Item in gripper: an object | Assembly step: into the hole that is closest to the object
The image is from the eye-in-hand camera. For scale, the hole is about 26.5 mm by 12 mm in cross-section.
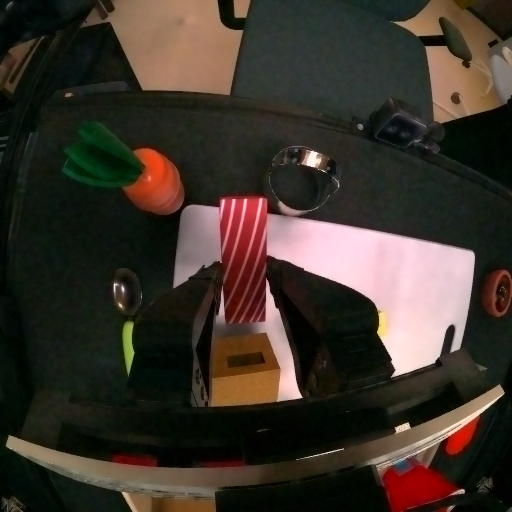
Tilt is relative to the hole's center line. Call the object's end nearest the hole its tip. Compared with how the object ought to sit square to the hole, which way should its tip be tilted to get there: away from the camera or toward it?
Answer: Away from the camera
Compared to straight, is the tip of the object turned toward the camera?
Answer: Yes
